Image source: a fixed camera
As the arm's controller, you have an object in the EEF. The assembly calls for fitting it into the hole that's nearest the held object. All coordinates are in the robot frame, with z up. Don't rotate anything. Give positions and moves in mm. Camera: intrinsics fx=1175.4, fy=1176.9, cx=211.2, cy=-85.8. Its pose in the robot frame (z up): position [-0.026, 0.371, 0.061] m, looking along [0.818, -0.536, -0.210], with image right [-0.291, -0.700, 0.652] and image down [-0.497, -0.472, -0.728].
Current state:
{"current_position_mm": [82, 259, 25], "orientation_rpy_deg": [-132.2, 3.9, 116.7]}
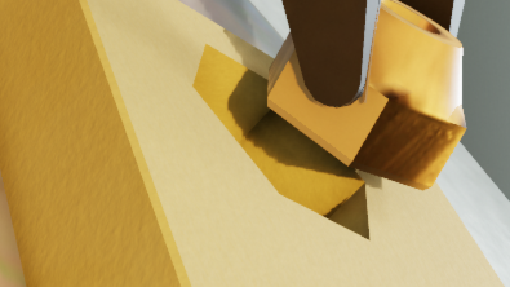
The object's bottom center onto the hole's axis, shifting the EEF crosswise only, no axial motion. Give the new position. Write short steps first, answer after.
Now at [82, 259, 25]
Move by [-3, 10, 0]
x: 82 - 3 = 79
y: 259 + 10 = 269
z: 25 + 0 = 25
=> [79, 269, 25]
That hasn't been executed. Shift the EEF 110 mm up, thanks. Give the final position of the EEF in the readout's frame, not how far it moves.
[82, 259, 135]
